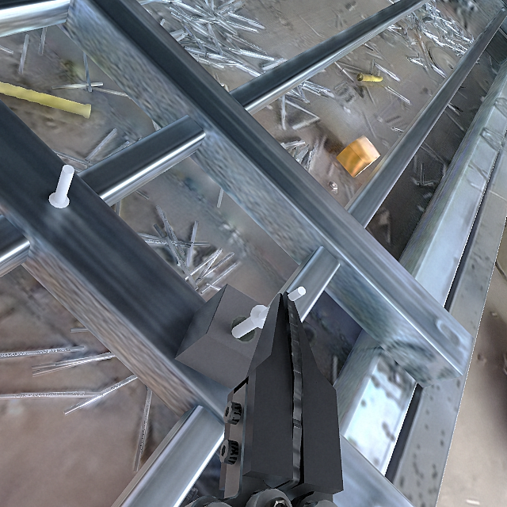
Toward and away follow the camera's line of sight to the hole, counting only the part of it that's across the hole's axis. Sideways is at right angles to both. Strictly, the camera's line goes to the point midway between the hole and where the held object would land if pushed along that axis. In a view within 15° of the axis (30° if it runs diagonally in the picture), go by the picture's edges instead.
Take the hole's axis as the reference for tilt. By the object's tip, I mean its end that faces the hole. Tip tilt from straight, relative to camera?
8.5° away from the camera.

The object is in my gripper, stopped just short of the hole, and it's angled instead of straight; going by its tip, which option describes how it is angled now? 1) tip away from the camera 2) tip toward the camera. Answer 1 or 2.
1

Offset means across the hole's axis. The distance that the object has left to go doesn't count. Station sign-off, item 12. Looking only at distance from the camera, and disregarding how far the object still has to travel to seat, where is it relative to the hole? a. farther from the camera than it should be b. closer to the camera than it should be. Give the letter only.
b

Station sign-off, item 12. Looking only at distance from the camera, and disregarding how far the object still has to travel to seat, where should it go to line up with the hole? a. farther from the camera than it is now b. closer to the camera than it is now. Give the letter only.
a

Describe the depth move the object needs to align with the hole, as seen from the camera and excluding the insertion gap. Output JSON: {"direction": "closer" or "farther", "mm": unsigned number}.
{"direction": "farther", "mm": 4.6}
